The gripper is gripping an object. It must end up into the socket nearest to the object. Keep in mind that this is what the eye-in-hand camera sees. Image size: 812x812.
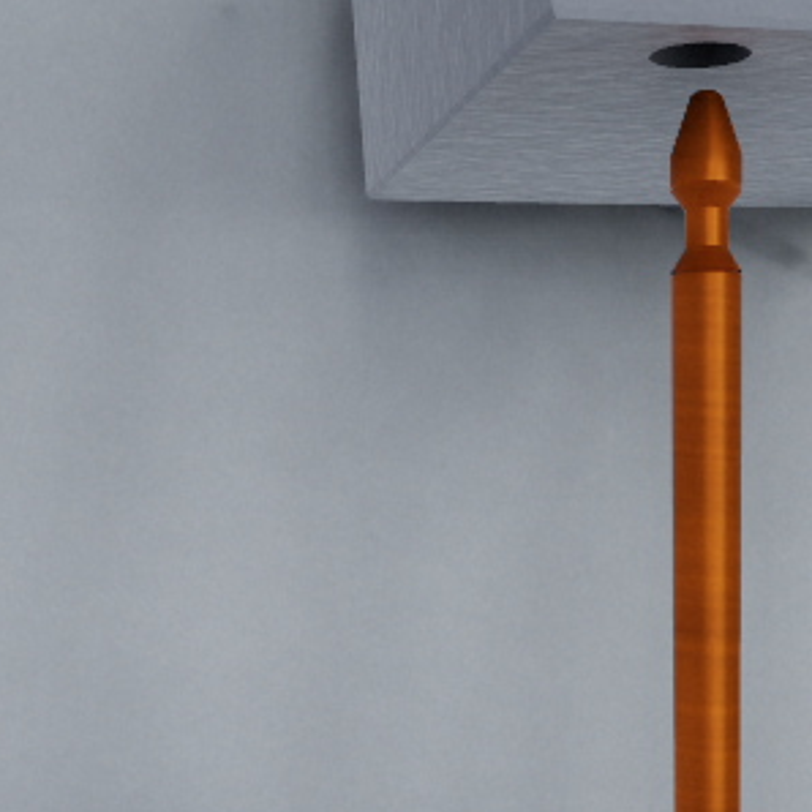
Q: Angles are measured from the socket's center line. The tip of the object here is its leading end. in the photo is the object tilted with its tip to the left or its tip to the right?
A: right
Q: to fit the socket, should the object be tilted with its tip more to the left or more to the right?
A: left
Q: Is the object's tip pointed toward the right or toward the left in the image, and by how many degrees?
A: Toward the right, 2°
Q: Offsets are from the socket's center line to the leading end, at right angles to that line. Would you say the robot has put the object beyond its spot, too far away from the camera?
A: Yes
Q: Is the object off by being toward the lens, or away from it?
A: Away from the lens, 3.1 mm.
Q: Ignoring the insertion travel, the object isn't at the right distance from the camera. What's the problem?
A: It's too far from the camera.
